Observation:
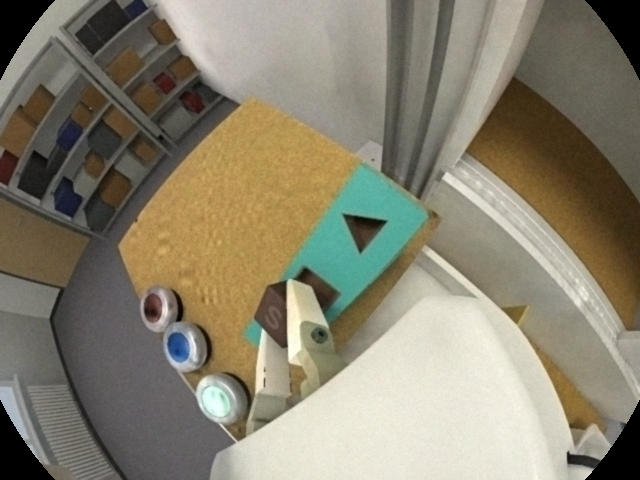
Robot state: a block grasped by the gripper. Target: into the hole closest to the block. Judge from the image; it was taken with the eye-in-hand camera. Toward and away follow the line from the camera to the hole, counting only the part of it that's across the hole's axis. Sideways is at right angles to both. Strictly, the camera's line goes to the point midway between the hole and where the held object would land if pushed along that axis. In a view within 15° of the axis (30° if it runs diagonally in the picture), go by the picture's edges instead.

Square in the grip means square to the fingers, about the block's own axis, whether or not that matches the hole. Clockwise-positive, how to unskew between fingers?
+7°
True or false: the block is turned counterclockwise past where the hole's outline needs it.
True
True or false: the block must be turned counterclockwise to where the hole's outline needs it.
False
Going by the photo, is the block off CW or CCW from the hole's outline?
It's off 10° CCW.
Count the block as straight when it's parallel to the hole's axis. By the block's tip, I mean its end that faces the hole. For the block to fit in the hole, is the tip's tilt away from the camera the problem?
Yes
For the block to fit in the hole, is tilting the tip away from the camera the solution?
No
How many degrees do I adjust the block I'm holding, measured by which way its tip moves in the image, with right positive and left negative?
-19°
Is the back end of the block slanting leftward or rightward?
It slants leftward.
